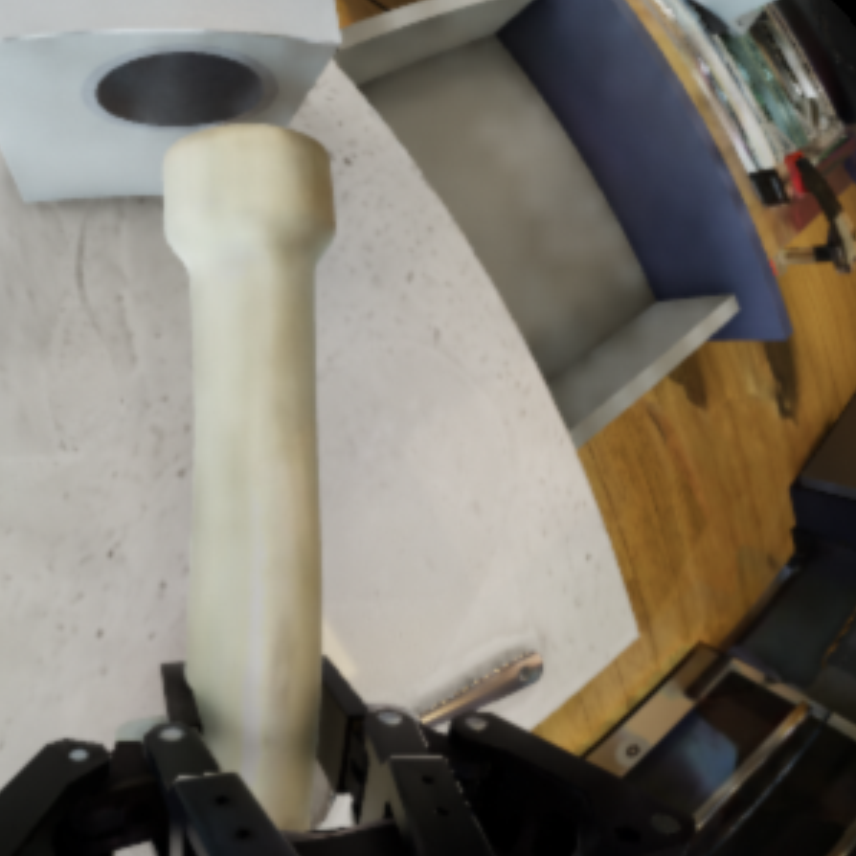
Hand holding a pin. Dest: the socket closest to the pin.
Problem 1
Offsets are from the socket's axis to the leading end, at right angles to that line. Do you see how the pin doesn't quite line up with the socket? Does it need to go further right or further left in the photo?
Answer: It needs to go further left.
